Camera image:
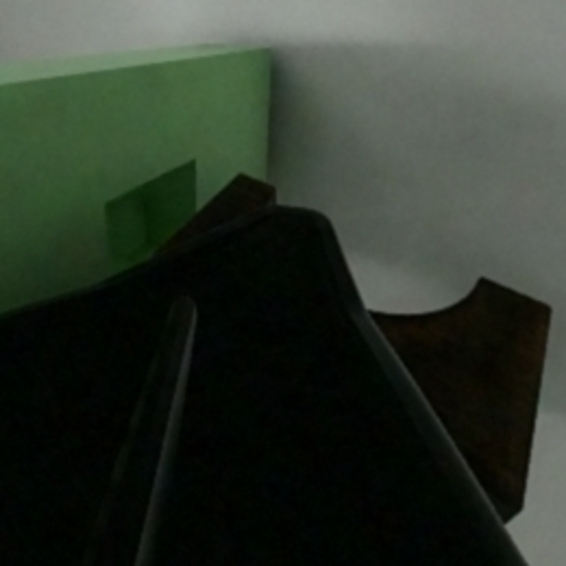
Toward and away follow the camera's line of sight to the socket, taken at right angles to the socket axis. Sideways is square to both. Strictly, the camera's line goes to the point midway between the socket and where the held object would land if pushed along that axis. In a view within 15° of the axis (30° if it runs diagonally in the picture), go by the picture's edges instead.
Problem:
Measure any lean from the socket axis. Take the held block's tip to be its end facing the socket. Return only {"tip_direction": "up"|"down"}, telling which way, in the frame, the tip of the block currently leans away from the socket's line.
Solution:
{"tip_direction": "up"}
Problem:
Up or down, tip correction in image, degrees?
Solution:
Down 9.4°
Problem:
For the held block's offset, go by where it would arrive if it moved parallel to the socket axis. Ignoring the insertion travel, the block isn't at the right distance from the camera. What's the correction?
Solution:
Bring it closer to the camera.
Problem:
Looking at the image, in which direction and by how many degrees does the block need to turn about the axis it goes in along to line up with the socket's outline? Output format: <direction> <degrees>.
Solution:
clockwise 18.3
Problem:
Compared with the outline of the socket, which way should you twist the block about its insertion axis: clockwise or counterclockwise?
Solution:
Twist it clockwise.
